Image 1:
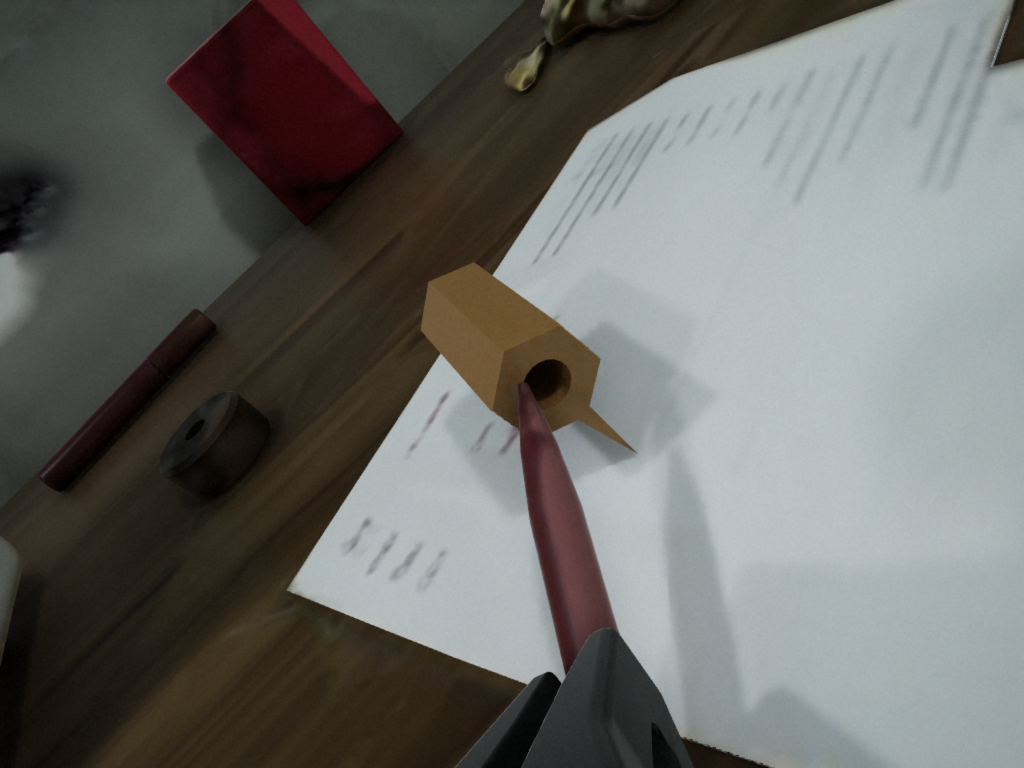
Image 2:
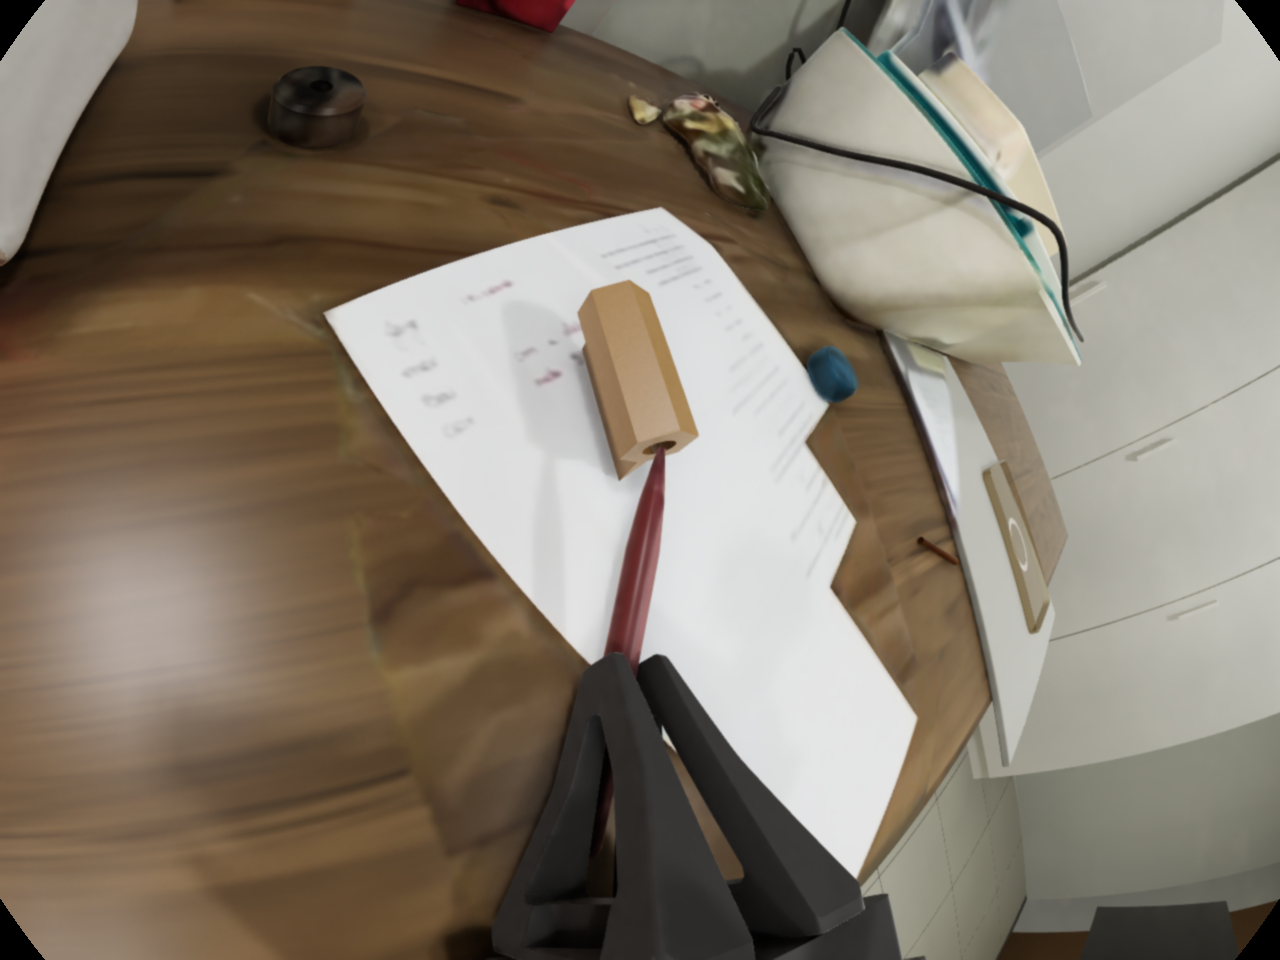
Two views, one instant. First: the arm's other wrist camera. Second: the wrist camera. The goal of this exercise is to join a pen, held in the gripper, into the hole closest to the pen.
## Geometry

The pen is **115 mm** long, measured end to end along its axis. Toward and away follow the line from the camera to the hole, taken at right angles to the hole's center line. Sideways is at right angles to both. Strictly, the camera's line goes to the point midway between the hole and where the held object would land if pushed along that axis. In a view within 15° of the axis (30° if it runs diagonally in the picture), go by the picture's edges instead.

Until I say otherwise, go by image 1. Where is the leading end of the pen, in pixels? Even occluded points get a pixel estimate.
(522, 383)

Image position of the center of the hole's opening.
(547, 384)

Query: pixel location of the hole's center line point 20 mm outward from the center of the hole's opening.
(592, 425)

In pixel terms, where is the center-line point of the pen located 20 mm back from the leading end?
(543, 467)

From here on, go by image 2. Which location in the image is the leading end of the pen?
(662, 446)

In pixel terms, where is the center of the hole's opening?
(659, 447)

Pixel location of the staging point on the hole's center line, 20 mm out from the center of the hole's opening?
(679, 512)

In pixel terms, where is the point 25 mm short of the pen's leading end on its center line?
(645, 533)

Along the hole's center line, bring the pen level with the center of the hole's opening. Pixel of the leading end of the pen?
(660, 441)

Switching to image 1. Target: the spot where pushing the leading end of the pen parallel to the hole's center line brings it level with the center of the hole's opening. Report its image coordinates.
(519, 380)

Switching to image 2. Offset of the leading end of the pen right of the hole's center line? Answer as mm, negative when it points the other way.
0.9

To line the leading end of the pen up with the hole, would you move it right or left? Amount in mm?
0.9 mm left

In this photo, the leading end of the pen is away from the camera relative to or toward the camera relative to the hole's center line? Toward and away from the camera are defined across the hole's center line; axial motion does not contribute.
toward

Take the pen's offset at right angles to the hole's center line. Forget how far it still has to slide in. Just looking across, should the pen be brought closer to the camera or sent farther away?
farther away

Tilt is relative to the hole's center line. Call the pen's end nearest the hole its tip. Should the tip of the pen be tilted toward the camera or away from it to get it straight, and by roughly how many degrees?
Toward the camera, 6°

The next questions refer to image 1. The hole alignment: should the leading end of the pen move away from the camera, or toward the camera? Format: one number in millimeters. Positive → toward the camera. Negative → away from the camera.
-5.2

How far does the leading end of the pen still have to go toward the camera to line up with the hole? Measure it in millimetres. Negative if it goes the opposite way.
-5.2
